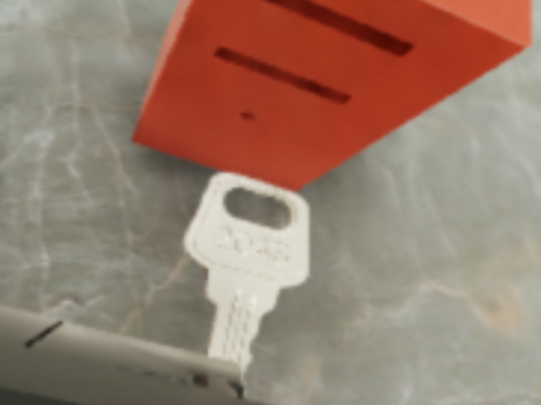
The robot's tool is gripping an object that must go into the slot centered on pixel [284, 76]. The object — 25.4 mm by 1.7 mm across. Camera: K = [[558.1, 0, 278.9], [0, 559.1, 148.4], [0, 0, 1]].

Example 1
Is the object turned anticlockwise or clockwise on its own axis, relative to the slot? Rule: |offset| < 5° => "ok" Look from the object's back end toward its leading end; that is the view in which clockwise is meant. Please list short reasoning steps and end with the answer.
Across its leading end, its midline runs from (216, 168) to (306, 197)
Matched to the slot, that would run from (216, 168) to (307, 197)
So it's rolled about 1° clockwise
Final answer: ok
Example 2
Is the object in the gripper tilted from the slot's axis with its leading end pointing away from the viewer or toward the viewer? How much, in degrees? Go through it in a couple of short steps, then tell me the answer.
If it were straight, the object would be seen about 70° from end-on
It's seen about 70° from end-on
Its back end leans 70 - 70 = 0°
Final answer: 0°
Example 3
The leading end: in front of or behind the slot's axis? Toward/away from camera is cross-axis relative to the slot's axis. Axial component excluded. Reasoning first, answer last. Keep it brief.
Leading end at (263, 183), slot at (284, 76)
Gap along the axis ≈ 17.2 mm
Pushed straight in, it lands at (278, 108)
Its miss has a component of 32.4 px away from the viewer
Scale that way ≈ 2.42 px/mm
Offset = 32.4 / 2.42 = 13.4 mm
Final answer: behind
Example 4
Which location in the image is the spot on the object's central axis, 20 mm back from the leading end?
(242, 282)
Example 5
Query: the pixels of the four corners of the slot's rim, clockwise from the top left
(219, 45), (352, 96), (342, 104), (213, 55)
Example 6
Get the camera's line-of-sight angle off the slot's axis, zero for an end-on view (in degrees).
59
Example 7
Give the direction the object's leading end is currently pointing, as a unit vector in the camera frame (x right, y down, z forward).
[0.18, -0.90, 0.40]
